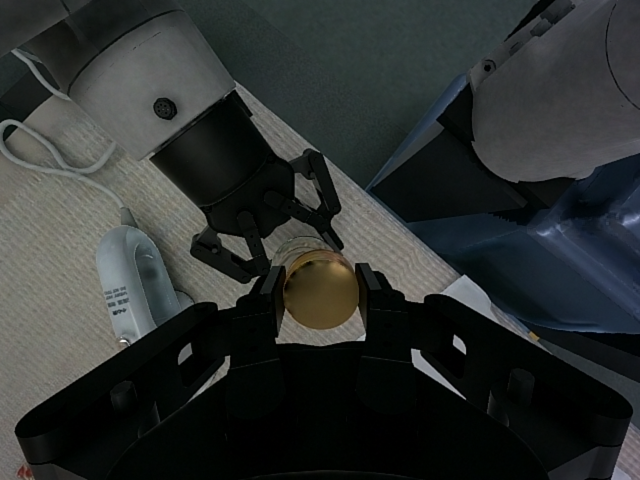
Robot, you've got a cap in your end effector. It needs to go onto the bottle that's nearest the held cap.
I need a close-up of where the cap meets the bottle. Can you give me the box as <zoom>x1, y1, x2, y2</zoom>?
<zoom>260, 200, 410, 350</zoom>
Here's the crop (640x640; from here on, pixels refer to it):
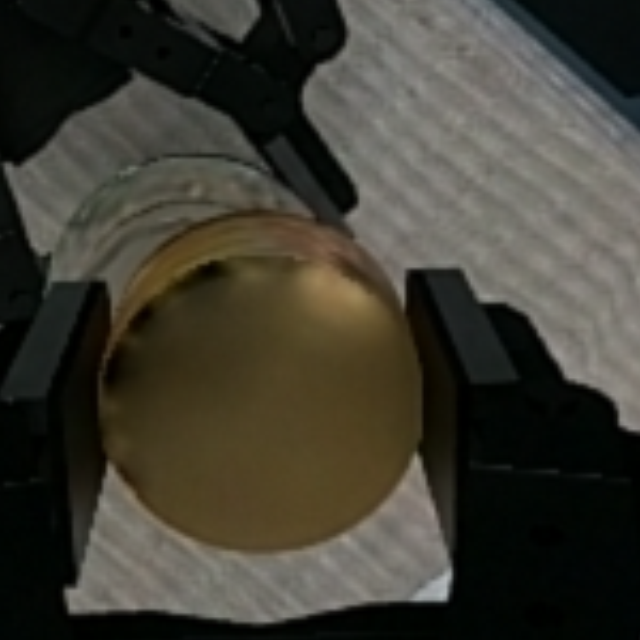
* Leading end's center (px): (260, 352)
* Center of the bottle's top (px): (184, 336)
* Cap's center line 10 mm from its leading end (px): (260, 383)
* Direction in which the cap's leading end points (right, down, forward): [0.00, -0.26, 0.97]
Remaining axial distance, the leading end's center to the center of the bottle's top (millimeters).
Unclear when looking along the axis: roughly 5 to 24 mm. A side view would settle it.
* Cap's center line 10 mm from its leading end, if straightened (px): (262, 365)
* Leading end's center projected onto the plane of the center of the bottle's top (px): (258, 337)
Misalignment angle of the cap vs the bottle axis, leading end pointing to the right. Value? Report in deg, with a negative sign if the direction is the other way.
1
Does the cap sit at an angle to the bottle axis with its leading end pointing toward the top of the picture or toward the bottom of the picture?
Up
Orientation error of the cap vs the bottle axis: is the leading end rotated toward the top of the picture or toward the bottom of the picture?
Up
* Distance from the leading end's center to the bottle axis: 11 mm
